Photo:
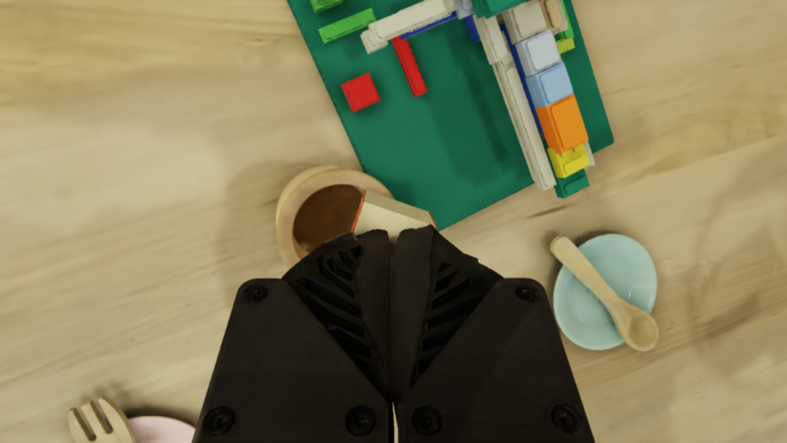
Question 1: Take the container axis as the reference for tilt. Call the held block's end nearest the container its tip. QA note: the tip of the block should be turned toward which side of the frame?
Left
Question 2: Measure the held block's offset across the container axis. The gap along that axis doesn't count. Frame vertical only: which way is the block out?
Toward the top
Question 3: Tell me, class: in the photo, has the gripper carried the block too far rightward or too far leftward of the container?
It has carried it too far rightward.
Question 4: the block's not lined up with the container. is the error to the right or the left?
to the right
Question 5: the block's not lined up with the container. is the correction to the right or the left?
to the left
